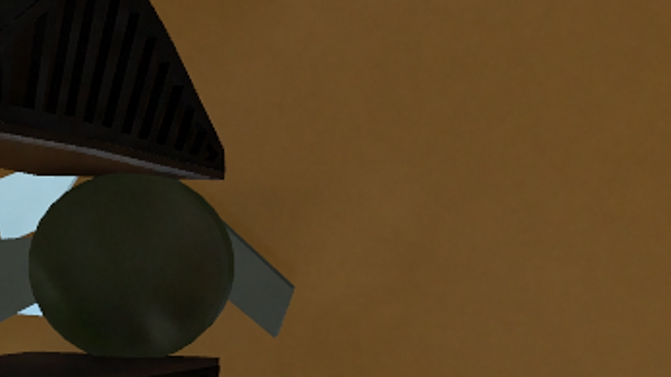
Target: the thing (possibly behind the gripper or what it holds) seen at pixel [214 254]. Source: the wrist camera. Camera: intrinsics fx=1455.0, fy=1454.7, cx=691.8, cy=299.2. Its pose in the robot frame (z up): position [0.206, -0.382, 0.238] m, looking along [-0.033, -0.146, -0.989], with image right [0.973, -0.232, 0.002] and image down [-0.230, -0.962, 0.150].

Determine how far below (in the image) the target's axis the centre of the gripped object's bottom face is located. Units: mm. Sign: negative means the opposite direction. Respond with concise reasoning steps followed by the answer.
Leading end at (139, 263), target at (214, 254)
Gap along the axis ≈ 30.2 mm
Pushed straight on, it lands at (209, 240)
Its miss has a component of 15.6 px toward the top of the picture
Scale that way ≈ 6.28 px/mm
Offset = 15.6 / 6.28 = 2.5 mm
Answer: -2.5

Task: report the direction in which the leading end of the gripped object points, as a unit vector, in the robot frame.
[-0.16, 0.02, -0.99]

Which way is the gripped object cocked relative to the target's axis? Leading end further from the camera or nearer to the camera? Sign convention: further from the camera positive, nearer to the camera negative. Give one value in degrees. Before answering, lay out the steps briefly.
Leading end at (139, 263)
10 mm back along its center line: (123, 271)
If it were straight, that would be at (111, 273)
The difference has a component of 11.4 px nearer to the camera
At about 7.35 px/mm, that's 11.4 / 7.35 = 1.6 mm
Its back end leans asin(1.6 / 10) = 9° that way, so its leading end points further from the camera
Answer: 9

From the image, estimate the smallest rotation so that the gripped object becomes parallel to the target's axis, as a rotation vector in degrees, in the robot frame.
[-1, -9, 0]

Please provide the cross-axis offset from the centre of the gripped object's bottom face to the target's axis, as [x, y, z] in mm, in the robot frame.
[0.1, -2.5, 0.0]
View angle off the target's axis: 19 degrees
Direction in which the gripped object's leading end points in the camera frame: [-0.16, -0.13, 0.98]
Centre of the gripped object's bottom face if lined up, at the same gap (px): (144, 280)
